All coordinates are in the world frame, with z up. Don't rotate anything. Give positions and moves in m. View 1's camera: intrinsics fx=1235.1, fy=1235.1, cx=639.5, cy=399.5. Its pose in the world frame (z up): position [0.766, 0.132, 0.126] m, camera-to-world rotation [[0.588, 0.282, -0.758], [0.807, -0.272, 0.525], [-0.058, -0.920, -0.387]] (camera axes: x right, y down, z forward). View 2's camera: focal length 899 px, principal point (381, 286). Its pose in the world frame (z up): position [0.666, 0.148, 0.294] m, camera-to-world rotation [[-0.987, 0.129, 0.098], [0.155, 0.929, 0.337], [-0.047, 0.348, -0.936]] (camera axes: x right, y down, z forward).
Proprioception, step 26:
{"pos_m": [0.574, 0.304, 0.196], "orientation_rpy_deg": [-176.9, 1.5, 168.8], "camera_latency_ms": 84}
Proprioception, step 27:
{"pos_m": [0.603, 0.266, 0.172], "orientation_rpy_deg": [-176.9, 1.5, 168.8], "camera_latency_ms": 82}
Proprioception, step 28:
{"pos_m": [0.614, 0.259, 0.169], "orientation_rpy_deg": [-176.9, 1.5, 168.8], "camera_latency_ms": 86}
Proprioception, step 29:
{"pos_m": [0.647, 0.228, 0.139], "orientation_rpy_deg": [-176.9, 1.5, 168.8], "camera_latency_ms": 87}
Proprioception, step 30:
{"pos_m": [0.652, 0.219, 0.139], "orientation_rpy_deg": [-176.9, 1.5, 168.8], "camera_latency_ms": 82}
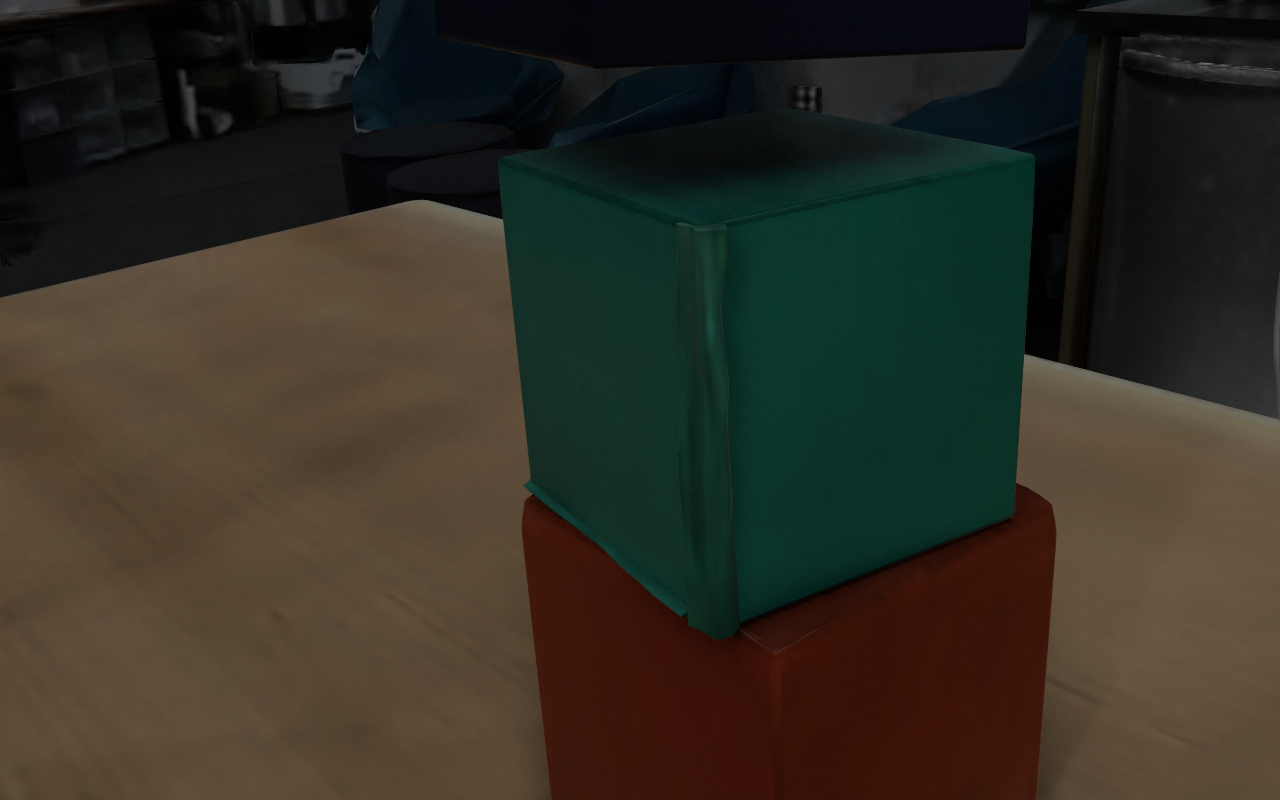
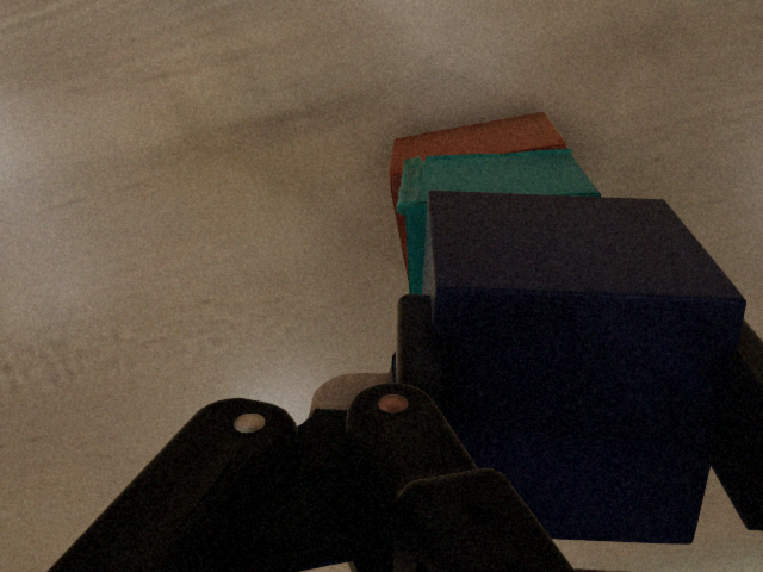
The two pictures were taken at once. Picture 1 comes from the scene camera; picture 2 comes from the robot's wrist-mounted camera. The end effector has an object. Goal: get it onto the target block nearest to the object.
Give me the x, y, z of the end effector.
[0.652, 0.219, 0.139]

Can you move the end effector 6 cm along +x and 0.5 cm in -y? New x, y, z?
[0.712, 0.214, 0.139]
